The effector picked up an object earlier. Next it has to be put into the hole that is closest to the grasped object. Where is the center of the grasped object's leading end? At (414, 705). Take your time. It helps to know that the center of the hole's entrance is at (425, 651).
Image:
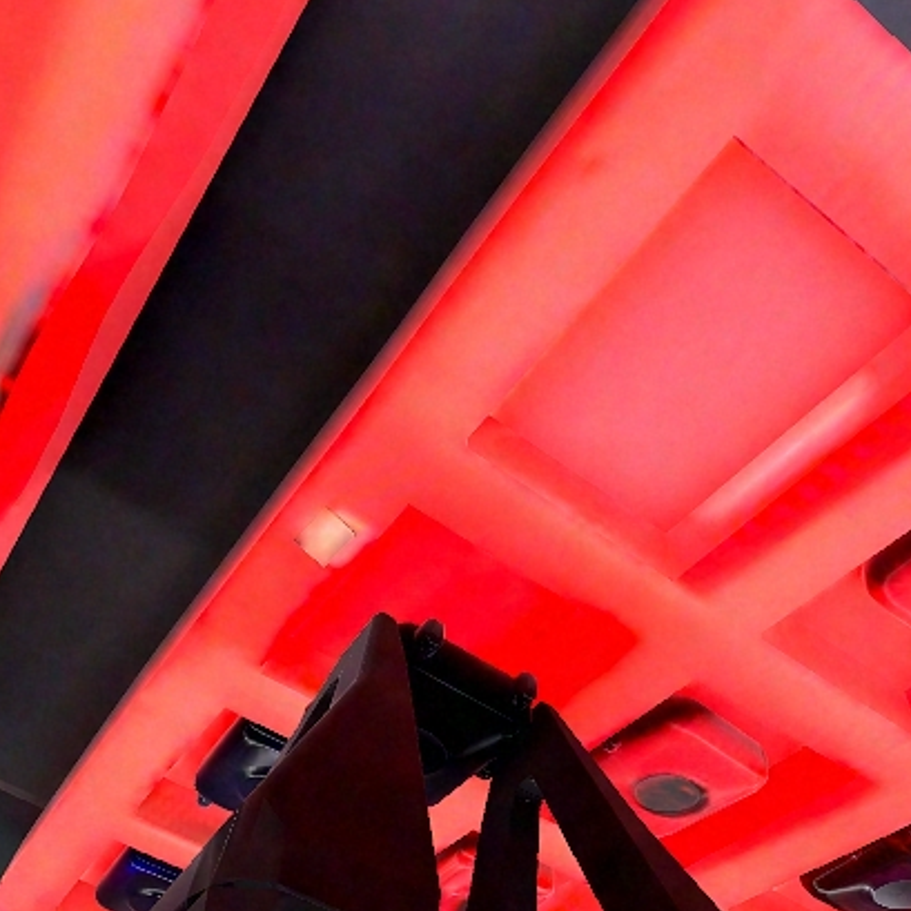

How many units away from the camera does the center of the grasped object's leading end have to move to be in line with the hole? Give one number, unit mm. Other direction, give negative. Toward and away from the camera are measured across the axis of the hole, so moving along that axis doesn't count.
-5.2

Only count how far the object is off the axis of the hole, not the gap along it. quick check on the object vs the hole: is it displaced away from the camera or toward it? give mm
away from the camera, 5.2 mm

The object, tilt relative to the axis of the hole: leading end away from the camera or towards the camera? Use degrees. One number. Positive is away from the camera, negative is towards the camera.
1
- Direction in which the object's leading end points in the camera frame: [0.08, -0.54, 0.84]
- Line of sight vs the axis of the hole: 49 degrees
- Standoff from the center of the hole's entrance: 9.7 mm
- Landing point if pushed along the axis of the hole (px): (422, 667)
